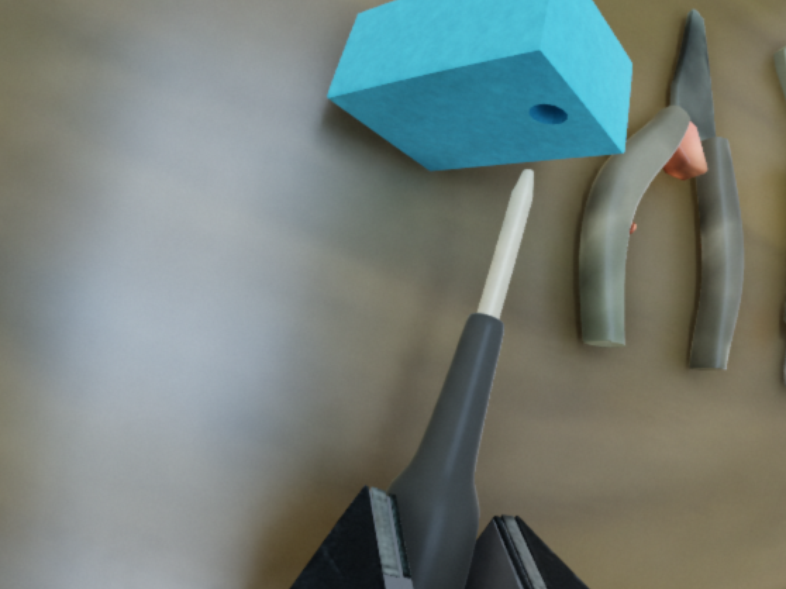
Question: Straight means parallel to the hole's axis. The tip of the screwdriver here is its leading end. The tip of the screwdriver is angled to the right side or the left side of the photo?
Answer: It is angled to the right side.

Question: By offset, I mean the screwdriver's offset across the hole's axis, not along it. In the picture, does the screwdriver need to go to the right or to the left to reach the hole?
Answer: It needs to go to the right.

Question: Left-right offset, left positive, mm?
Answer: 2.0 mm

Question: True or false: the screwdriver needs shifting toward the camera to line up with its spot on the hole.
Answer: True

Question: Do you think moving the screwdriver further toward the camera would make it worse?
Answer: No
